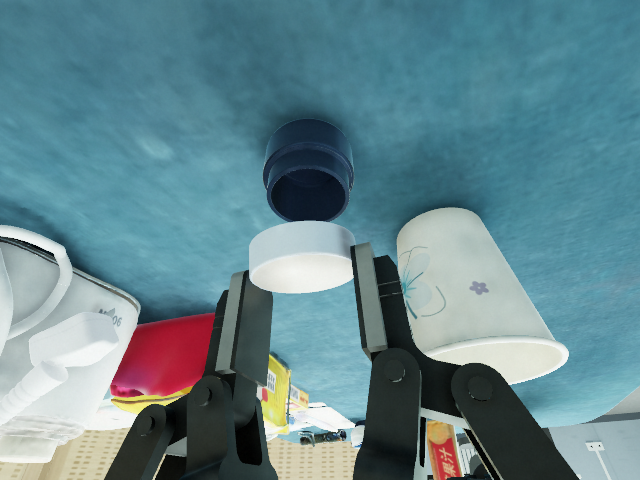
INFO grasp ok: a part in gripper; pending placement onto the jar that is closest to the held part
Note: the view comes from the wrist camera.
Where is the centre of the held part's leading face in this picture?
[302, 246]
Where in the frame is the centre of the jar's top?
[308, 198]
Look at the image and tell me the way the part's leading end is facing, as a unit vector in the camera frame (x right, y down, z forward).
[-0.10, -0.89, 0.44]
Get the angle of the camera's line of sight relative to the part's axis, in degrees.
64.5 degrees
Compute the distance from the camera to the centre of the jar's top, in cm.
14.3 cm
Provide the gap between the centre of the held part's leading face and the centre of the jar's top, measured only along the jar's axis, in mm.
26.6 mm
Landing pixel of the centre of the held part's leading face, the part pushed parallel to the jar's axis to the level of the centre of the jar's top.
[304, 198]
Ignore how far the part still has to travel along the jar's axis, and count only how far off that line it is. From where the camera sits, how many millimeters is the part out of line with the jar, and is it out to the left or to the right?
1.7 mm, to the left
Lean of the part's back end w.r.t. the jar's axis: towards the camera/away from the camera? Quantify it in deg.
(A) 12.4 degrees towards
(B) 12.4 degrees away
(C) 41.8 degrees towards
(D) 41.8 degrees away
B
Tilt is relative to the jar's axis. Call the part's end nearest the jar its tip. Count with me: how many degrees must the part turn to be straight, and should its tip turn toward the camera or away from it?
12.4 degrees, away from the camera.
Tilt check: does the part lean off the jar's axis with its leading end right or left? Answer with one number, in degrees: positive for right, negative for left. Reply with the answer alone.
-5.8
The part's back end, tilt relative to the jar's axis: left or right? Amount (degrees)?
Right, 5.8 degrees
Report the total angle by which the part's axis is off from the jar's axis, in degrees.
13.6 degrees
